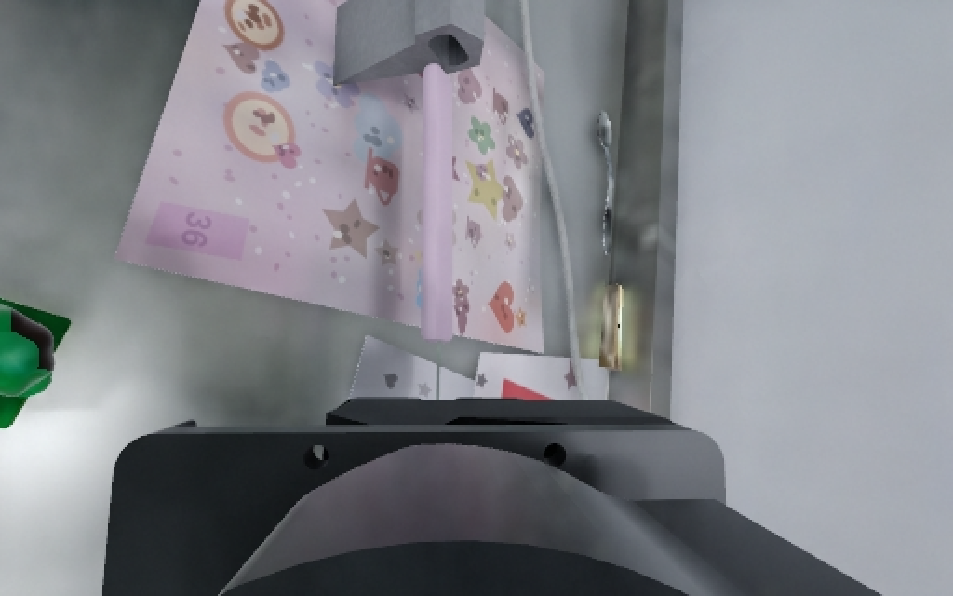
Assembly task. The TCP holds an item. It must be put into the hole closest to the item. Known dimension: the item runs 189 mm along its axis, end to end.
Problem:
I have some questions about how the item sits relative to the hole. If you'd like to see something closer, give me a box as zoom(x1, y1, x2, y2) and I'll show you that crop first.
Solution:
zoom(330, 20, 520, 210)
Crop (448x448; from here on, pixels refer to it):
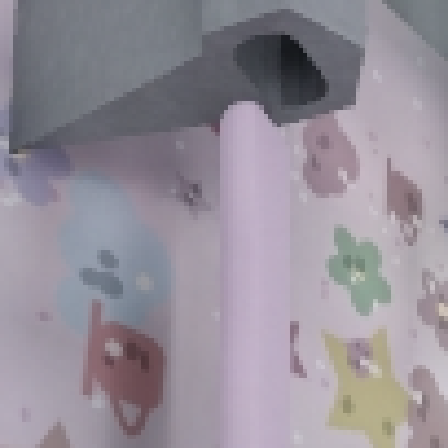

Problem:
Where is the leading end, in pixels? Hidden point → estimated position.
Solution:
(256, 122)

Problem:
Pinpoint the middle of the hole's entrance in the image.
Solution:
(281, 72)

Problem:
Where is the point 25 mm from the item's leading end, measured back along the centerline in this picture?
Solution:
(254, 259)

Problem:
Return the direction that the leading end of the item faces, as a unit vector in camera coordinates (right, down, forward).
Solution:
[0.00, -0.99, 0.14]

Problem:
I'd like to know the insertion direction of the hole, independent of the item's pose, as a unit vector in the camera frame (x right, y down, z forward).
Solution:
[0.00, -0.99, 0.11]

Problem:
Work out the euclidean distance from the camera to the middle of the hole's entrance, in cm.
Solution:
20.0 cm

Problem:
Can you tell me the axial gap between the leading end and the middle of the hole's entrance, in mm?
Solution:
7.7

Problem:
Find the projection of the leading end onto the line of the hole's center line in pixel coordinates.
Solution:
(281, 114)

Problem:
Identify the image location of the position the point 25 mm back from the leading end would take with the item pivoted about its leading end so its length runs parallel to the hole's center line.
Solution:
(254, 262)

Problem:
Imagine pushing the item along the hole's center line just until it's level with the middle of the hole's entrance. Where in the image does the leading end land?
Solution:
(256, 80)
